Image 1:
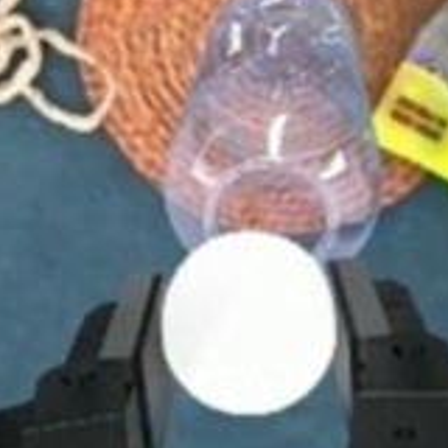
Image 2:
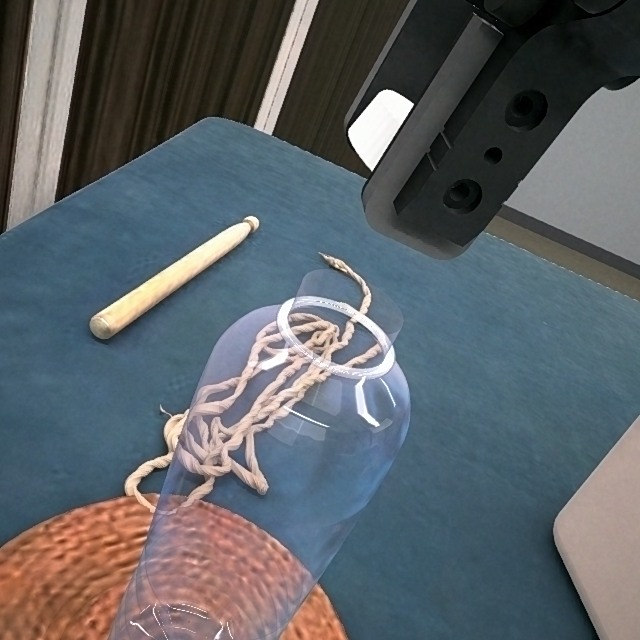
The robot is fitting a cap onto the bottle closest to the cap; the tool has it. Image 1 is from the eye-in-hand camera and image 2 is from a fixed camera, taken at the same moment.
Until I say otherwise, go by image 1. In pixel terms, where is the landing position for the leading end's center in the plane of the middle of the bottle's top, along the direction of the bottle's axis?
(259, 223)
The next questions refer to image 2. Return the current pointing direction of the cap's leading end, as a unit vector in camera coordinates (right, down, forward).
[-0.61, 0.65, 0.46]
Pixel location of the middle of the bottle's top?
(337, 333)
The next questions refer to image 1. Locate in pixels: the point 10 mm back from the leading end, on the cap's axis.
(248, 328)
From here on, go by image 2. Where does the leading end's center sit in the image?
(405, 179)
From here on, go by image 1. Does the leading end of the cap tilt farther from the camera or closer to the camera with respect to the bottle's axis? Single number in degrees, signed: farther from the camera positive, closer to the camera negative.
16
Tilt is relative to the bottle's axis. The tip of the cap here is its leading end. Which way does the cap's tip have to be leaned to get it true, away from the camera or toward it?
Toward
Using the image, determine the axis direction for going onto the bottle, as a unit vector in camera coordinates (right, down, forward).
[0.02, -0.37, 0.93]
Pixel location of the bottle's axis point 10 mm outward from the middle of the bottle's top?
(269, 240)
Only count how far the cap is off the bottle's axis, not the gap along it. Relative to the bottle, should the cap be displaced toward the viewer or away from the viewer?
Toward the viewer
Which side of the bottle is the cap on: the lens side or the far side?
the far side
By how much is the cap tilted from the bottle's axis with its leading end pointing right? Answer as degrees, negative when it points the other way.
-1
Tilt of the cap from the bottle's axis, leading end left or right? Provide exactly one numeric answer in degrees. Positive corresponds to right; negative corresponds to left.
-1
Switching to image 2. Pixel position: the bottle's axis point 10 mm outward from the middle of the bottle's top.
(354, 299)
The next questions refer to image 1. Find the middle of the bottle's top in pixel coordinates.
(270, 220)
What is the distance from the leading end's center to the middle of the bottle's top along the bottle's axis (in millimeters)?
39
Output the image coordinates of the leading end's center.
(249, 314)
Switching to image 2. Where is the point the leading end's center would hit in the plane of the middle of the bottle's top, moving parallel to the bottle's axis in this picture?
(334, 326)
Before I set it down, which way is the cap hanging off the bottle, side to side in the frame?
Left
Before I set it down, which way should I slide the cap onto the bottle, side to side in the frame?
Right
